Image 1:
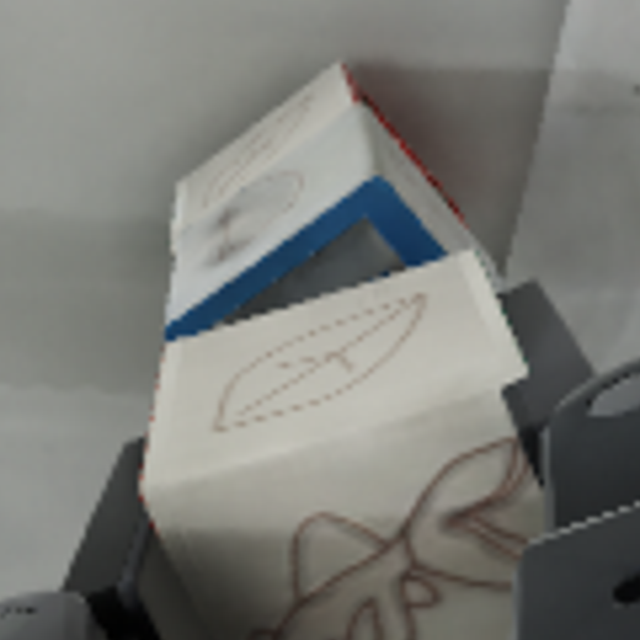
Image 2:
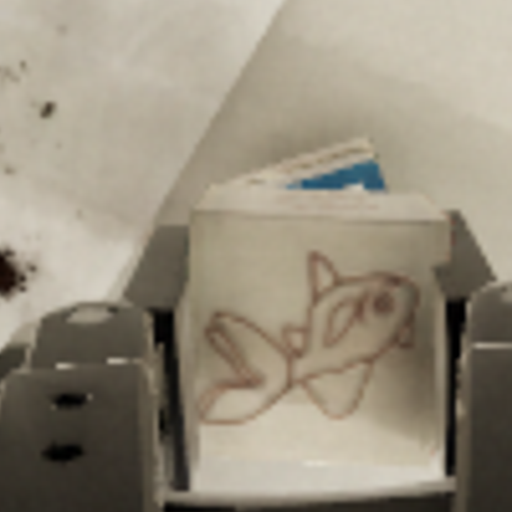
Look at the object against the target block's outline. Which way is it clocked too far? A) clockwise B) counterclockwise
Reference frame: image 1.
A
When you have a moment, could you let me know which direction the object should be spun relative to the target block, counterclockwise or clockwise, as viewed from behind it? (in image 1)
Counterclockwise
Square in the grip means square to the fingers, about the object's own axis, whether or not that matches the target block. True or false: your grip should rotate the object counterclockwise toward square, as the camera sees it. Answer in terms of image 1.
True
